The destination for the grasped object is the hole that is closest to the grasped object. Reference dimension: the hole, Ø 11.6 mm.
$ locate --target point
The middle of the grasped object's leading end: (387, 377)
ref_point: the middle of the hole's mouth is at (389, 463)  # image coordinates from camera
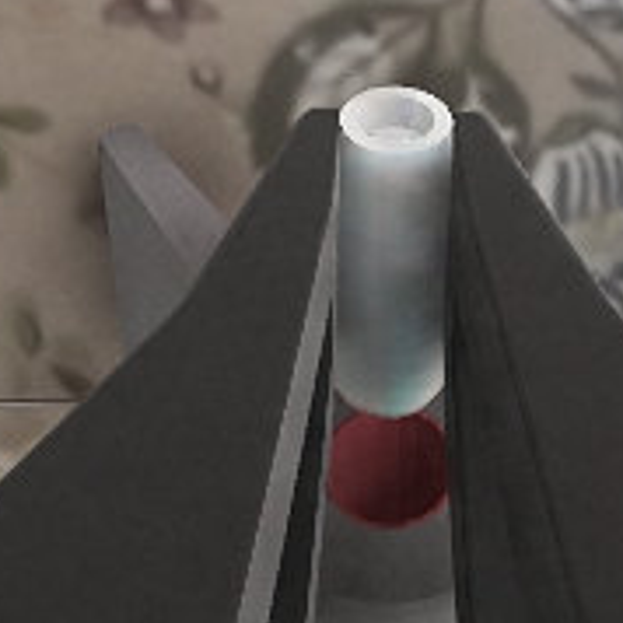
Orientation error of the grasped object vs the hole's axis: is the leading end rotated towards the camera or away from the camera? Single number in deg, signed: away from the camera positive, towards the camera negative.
-3
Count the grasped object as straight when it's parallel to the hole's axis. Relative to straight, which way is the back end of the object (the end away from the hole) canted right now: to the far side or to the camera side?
Far side
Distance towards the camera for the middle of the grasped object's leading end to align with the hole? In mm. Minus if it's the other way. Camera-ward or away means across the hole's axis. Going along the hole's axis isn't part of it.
3.9
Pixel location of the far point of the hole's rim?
(389, 408)
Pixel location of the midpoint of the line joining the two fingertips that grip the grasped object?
(393, 164)
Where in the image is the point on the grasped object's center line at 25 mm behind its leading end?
(394, 151)
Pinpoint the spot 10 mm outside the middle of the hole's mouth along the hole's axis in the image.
(389, 385)
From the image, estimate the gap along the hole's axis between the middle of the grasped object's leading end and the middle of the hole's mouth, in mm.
6.4 mm
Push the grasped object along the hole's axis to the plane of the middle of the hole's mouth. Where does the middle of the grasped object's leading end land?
(386, 426)
